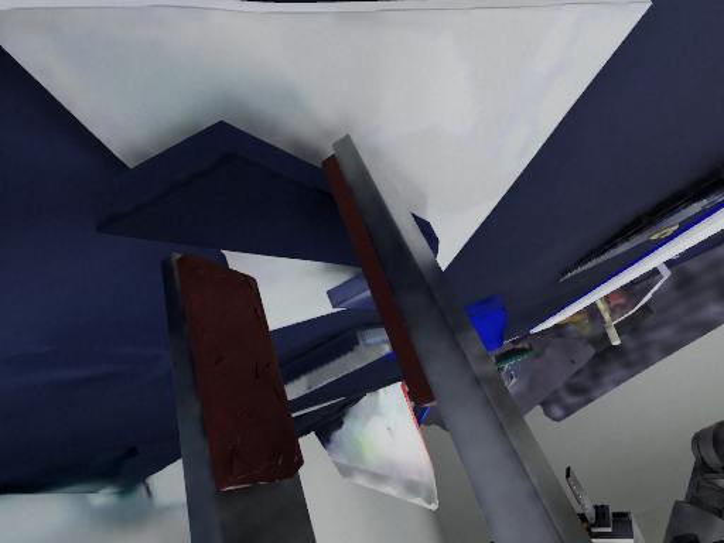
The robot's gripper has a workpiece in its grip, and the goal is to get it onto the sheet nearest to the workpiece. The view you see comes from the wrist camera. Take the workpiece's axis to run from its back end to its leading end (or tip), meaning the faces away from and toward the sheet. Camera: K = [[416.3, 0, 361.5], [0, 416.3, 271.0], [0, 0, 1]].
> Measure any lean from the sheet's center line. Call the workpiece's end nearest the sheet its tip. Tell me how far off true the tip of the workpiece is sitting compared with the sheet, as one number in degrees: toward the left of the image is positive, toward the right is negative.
3°
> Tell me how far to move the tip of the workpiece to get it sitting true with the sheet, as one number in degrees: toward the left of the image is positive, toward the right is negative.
-3°
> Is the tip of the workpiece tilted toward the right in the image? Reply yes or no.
no
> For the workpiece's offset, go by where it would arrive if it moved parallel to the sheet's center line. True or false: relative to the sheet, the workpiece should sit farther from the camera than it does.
True
